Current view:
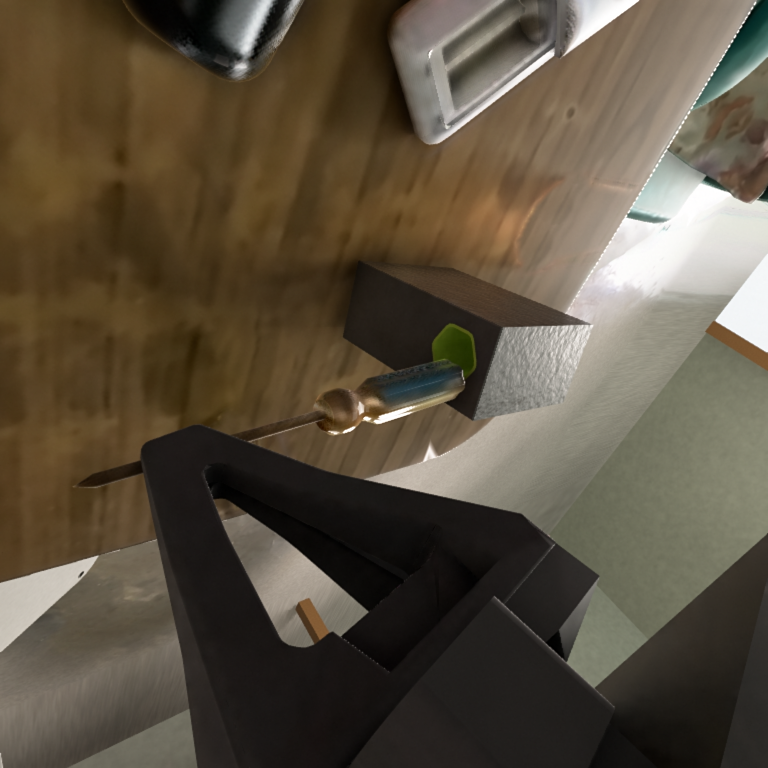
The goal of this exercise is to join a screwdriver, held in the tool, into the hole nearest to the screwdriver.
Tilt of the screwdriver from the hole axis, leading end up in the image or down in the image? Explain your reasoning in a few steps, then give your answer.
Leading end at [454, 377]
50 mm back along its center line: [340, 410]
If it were straight, that would be at [334, 391]
The difference has a component of 19.6 px down in the image
At about 3.62 px/mm, that's 19.6 / 3.62 = 5.4 mm
Its back end leans asin(5.4 / 50) = 6° that way, so its leading end points up in the image
So: Up
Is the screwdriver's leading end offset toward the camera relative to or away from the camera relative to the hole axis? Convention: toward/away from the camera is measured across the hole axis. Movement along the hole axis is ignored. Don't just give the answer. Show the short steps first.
Leading end at [454, 377], hole at [453, 354]
Gap along the axis ≈ 2.0 mm
Pushed straight in, it lands at [458, 376]
Its miss has a component of 2.9 px toward the camera
Scale that way ≈ 2.22 px/mm
Offset = 2.9 / 2.22 = 1.3 mm
So: Toward
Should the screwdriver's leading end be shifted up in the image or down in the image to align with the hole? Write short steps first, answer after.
Leading end at [454, 377], hole at [453, 354]
Gap along the axis ≈ 2.0 mm
Pushed straight in, it lands at [458, 376]
Its miss has a component of 22.5 px down in the image
Scale that way ≈ 2.94 px/mm
Offset = 22.5 / 2.94 = 7.7 mm
So: Up
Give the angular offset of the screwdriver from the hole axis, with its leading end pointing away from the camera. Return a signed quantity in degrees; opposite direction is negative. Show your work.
If it were straight, the screwdriver would be seen about 42° from end-on
It's seen about 41° from end-on
Its back end leans 42 - 41 = 1° toward the camera, so its leading end points away from the camera
So: +1
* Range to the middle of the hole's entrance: 18.8 cm
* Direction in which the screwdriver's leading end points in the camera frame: [0.72, -0.19, 0.67]
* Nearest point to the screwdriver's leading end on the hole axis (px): [449, 355]
